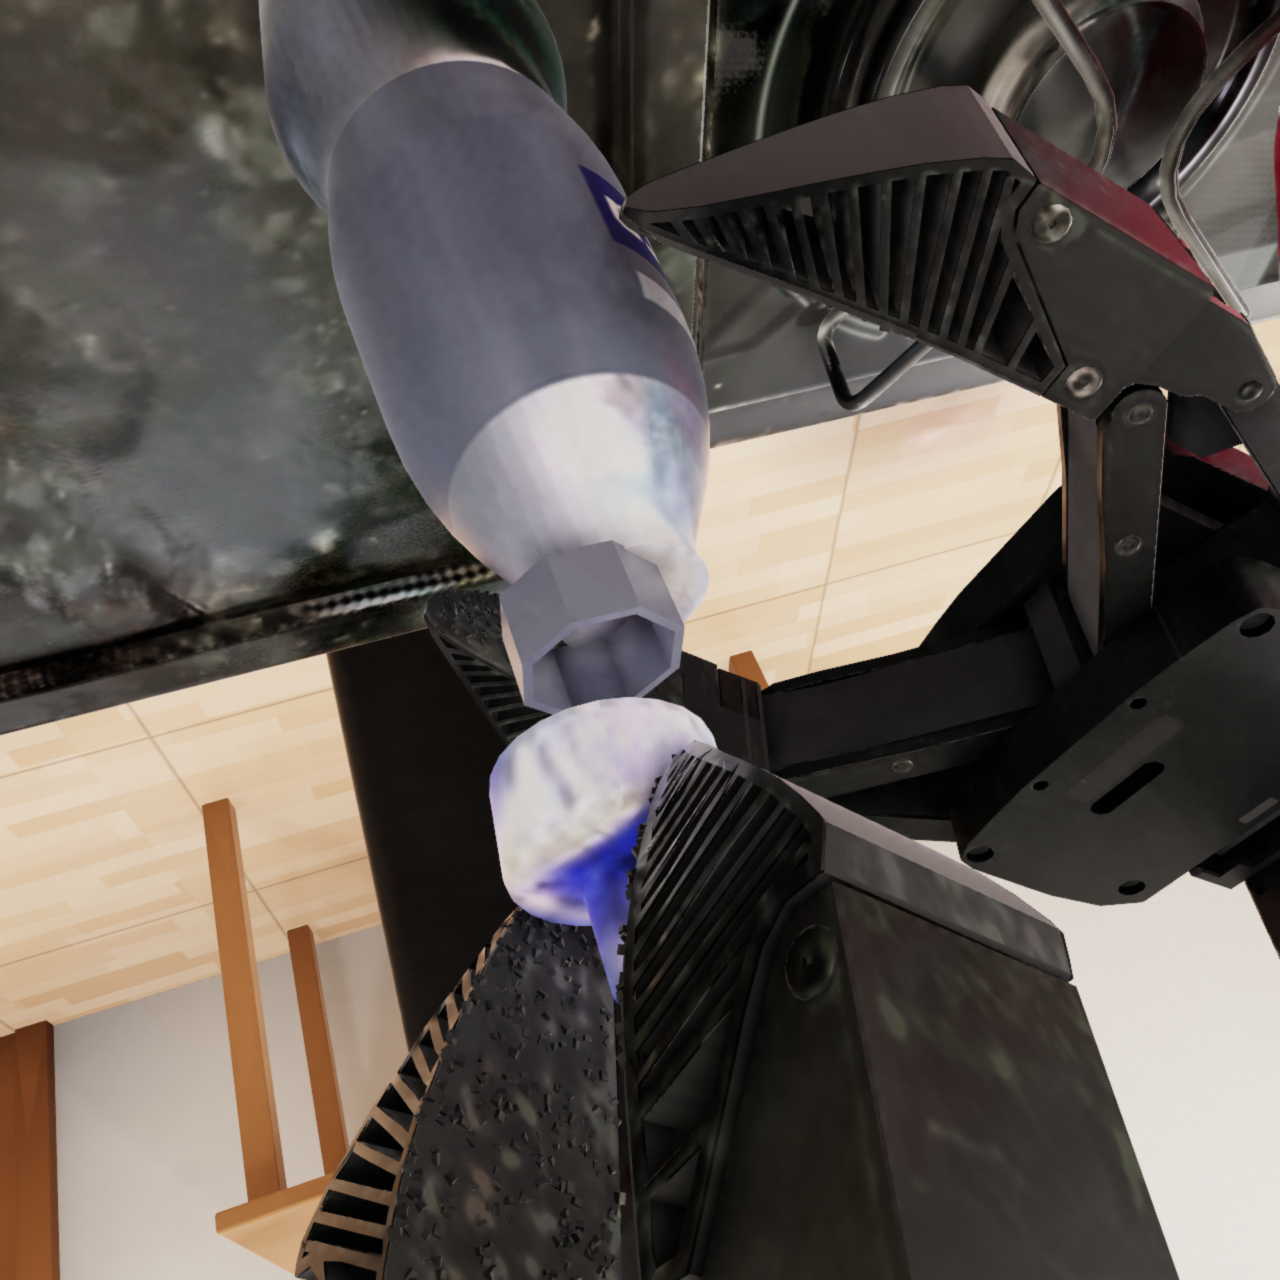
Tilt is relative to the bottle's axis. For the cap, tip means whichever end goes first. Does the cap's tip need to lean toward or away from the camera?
It needs to lean toward the camera.

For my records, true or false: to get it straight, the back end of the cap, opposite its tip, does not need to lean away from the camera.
False

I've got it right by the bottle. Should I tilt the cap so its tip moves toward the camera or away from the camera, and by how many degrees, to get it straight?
Tip toward the camera, 5°

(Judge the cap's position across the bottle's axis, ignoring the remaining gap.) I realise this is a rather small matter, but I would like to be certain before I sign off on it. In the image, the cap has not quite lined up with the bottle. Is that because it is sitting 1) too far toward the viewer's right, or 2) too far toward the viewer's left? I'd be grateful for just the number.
2

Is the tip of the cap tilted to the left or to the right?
The tip is tilted to the right.
